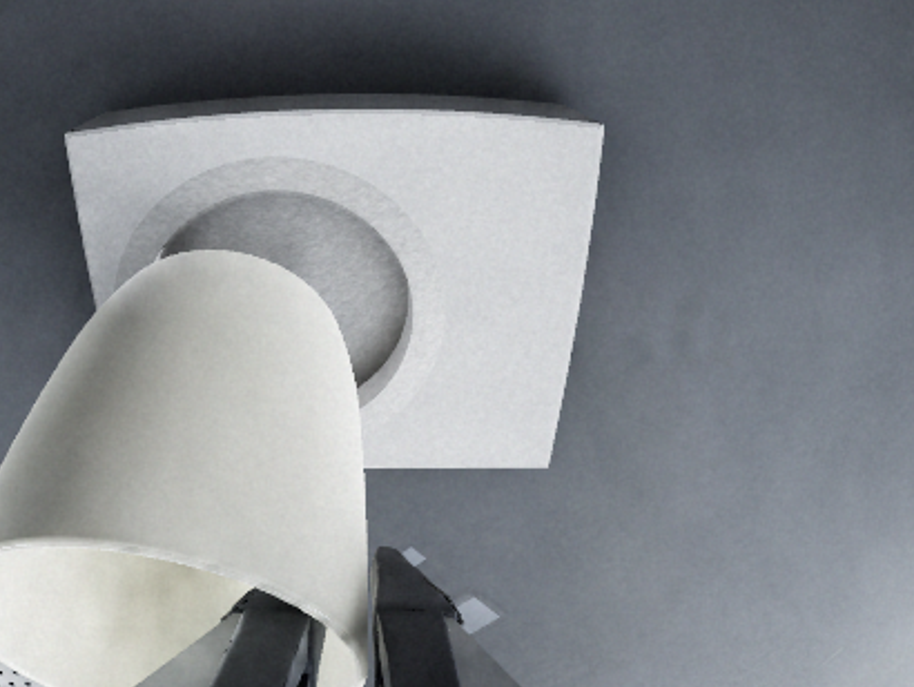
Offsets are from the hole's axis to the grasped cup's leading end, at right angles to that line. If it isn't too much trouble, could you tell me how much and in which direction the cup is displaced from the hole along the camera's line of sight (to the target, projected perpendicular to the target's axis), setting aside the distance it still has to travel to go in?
6.1 mm away from the camera
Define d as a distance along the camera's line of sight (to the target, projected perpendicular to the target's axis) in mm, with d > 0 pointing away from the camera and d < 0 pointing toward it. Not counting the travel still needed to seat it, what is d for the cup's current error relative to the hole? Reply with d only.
6.1
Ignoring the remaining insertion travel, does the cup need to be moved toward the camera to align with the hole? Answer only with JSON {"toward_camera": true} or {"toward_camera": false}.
{"toward_camera": true}
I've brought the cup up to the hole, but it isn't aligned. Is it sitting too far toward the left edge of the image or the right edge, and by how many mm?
The left edge, 11.9 mm
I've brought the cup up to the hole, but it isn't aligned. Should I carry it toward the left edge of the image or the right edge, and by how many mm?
The right edge, 11.9 mm
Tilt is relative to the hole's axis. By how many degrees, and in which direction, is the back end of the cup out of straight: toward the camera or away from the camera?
13.8°, away from the camera
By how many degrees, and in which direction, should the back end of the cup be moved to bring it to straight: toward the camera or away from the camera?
13.8°, toward the camera
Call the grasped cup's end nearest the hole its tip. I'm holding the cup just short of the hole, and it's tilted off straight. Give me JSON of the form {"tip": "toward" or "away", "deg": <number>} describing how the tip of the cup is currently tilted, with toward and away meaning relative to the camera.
{"tip": "toward", "deg": 13.8}
